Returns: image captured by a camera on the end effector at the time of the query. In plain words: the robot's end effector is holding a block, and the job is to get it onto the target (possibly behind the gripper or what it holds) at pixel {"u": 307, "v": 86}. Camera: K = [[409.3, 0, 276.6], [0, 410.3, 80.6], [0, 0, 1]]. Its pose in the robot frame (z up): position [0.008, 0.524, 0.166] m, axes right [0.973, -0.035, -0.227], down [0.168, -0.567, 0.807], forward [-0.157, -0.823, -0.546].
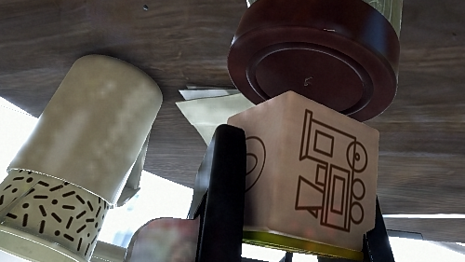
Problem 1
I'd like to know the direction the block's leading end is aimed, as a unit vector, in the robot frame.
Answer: [-0.06, 0.15, -0.99]
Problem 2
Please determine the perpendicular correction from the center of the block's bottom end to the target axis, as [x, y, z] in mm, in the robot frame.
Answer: [0.0, 2.7, 0.0]
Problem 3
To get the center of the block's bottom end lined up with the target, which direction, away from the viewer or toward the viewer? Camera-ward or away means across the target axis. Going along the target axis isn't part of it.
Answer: Toward
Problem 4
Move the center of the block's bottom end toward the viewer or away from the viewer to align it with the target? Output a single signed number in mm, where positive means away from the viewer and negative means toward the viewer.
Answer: -2.7
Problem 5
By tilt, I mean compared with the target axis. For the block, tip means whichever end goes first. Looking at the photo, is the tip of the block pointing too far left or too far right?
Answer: It's pointing too far left.
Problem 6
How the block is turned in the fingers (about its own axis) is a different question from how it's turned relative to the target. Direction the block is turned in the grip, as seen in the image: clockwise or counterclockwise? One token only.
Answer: clockwise
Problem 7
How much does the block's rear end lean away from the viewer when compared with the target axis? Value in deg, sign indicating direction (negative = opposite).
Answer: +9
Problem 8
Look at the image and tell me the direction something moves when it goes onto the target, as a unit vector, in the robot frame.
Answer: [0.00, 0.00, -1.00]
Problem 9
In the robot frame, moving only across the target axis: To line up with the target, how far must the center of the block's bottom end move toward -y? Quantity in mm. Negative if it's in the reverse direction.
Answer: -2.7
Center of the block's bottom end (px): (300, 122)
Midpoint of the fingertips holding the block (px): (279, 167)
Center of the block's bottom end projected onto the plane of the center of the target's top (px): (307, 92)
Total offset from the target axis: 2.7 mm
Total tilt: 10°
